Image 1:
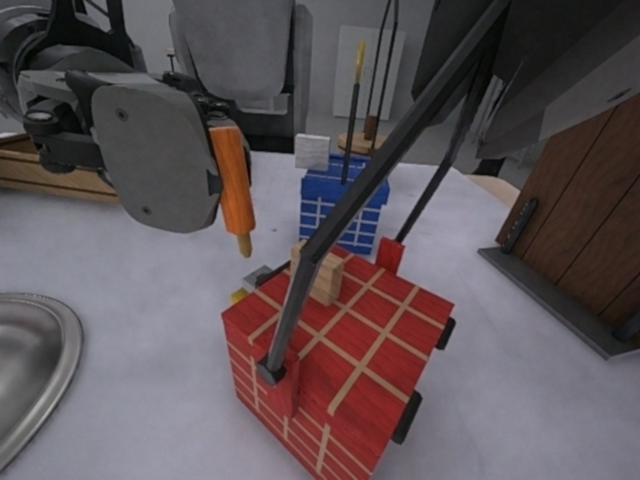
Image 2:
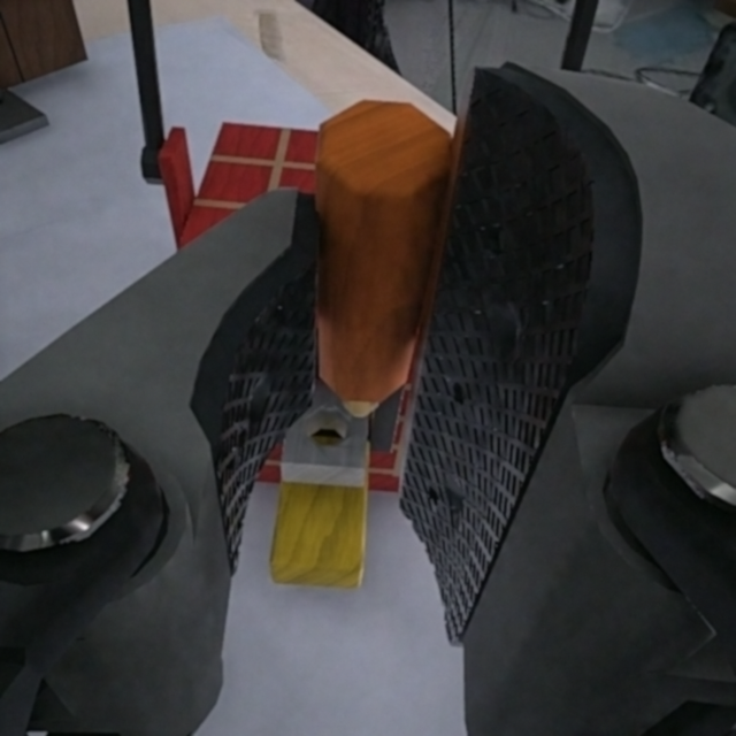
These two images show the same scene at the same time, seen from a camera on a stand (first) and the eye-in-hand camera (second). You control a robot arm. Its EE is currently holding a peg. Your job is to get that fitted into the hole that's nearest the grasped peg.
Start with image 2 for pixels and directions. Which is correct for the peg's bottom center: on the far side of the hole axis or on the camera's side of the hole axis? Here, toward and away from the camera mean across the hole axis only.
Camera's side
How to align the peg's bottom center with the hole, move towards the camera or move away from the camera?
Away
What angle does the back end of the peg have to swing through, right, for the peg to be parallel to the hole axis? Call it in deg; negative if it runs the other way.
1
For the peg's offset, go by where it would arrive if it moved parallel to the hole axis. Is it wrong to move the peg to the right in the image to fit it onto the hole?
Yes
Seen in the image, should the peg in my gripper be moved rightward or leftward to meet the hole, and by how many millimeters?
Leftward, 6 mm
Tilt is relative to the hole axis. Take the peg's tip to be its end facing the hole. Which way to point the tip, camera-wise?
Toward the camera.
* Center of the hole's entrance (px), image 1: (265, 278)
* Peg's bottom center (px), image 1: (247, 256)
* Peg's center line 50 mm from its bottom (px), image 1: (226, 151)
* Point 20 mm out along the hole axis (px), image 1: (263, 247)
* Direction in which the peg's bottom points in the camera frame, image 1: [0.05, 0.89, 0.46]
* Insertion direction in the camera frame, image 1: [-0.08, 0.83, 0.56]
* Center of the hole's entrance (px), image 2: (327, 426)
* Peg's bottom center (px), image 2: (359, 408)
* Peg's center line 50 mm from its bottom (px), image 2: (379, 207)
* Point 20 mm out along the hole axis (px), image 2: (330, 362)
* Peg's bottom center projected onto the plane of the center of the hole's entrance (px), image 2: (354, 453)
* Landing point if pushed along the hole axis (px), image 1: (249, 279)
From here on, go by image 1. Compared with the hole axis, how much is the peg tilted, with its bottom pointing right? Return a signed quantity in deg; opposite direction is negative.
6
